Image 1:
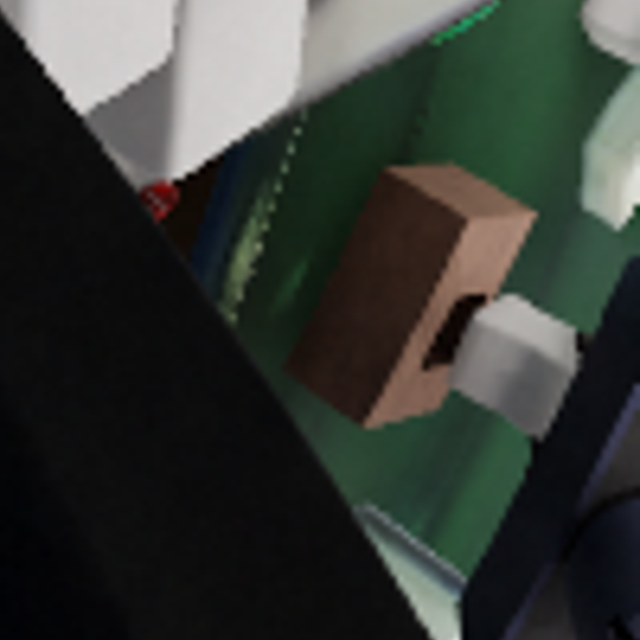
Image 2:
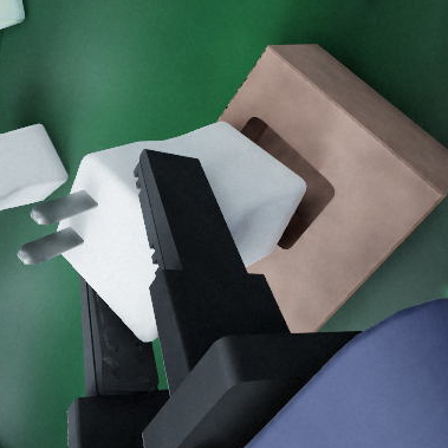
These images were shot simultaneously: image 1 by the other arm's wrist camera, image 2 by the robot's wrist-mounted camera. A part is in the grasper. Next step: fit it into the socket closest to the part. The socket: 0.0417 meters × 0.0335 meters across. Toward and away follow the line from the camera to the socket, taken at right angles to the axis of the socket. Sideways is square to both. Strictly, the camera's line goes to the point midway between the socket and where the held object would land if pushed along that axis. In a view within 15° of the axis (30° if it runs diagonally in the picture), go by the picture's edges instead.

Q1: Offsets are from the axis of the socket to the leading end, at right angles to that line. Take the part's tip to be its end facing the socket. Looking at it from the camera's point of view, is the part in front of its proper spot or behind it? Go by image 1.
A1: behind

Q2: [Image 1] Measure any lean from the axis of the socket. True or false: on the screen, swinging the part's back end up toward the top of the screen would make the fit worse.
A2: True

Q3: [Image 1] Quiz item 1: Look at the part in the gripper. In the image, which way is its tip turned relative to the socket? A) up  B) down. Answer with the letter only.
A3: B

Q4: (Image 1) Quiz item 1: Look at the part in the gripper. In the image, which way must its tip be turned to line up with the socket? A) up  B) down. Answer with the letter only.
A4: A

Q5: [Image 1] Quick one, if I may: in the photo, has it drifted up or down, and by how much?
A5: Up, 3 mm

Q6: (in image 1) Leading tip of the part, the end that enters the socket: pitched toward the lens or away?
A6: Toward the lens

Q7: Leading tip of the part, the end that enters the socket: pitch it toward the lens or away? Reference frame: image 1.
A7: Away

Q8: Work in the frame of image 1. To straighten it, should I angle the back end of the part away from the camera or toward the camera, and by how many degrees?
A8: Toward the camera, 1.8 degrees
